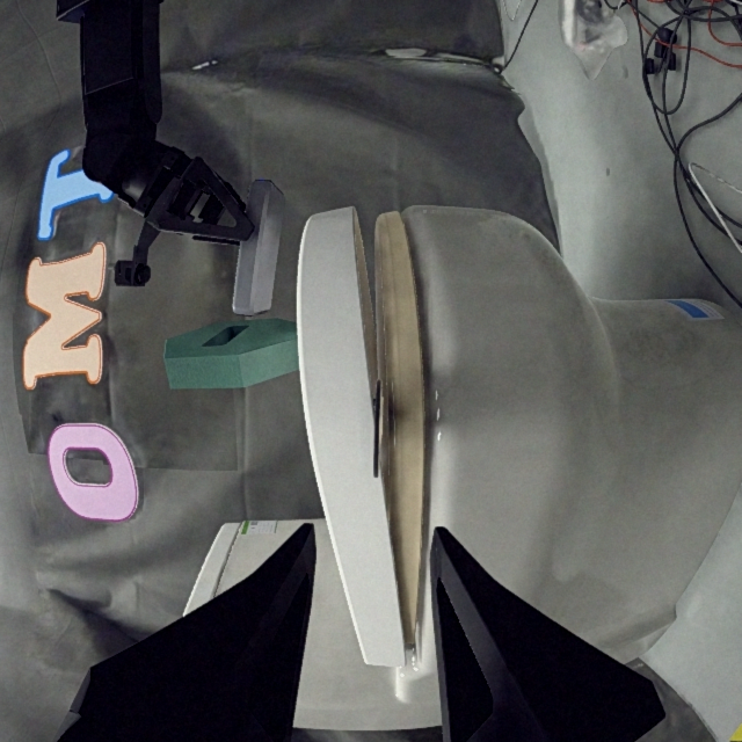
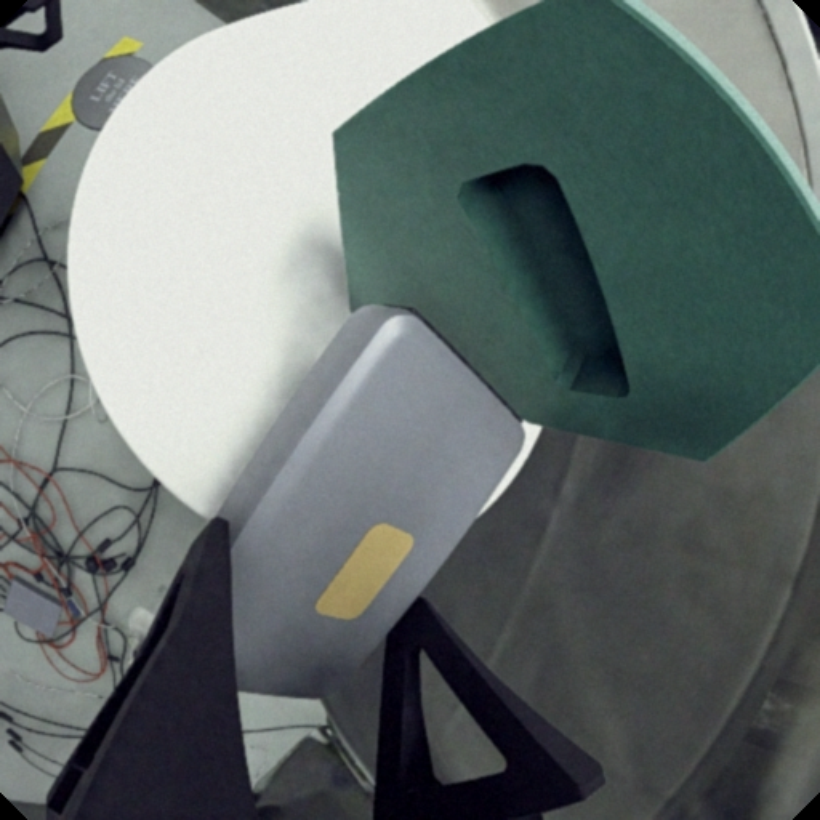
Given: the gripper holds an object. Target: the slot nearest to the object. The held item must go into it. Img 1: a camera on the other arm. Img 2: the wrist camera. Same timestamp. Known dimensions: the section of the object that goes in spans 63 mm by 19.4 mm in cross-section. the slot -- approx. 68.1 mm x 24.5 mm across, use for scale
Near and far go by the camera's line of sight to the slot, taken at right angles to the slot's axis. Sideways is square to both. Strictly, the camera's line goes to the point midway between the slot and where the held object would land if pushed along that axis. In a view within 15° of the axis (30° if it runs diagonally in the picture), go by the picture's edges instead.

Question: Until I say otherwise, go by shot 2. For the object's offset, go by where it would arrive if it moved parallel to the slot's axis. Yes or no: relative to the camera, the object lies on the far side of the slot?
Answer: Yes
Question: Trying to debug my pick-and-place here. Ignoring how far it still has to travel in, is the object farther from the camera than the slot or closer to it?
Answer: Farther
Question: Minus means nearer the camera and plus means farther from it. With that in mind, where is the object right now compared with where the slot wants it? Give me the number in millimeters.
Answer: +24 mm
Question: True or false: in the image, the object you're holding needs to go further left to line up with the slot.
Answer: False
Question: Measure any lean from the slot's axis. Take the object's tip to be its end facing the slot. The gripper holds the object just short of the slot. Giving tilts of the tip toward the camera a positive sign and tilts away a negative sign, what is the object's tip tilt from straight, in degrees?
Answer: +14°
